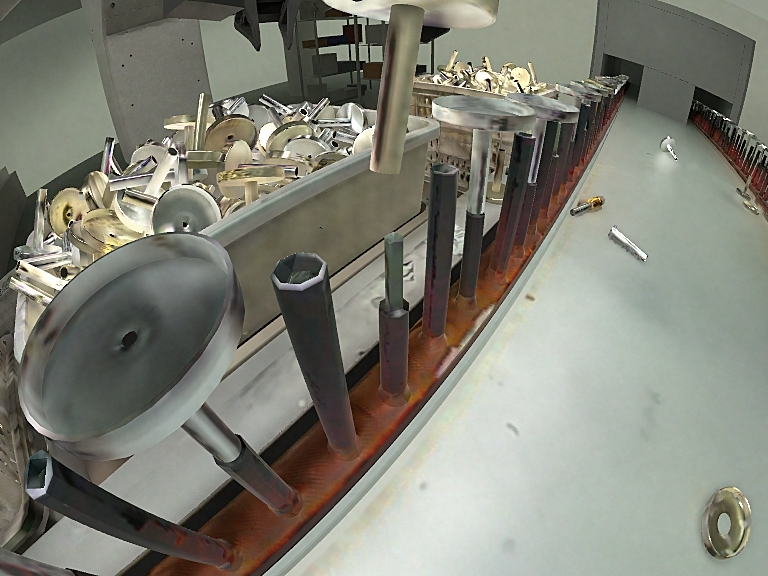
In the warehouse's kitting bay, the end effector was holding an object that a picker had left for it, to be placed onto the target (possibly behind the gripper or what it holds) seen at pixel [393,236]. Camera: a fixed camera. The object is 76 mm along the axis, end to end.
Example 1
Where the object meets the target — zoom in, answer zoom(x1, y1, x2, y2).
zoom(290, 100, 480, 290)
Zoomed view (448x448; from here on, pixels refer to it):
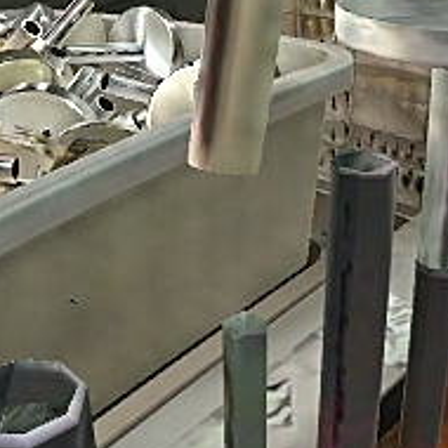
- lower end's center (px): (223, 165)
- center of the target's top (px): (245, 322)
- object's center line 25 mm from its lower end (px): (243, 22)
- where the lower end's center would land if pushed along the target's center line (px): (227, 298)
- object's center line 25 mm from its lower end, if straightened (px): (219, 24)
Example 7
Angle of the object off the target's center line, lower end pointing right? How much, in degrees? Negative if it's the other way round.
-9
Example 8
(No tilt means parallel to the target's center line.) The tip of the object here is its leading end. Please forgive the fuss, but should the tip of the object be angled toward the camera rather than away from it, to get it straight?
No
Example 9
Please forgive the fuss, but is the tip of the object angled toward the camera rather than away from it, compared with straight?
Yes
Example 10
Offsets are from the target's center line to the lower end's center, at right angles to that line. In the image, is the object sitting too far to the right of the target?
No
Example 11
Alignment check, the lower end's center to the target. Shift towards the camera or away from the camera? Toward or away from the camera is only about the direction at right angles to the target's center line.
towards
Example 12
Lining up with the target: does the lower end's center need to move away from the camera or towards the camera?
towards
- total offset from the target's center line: 8.8 mm
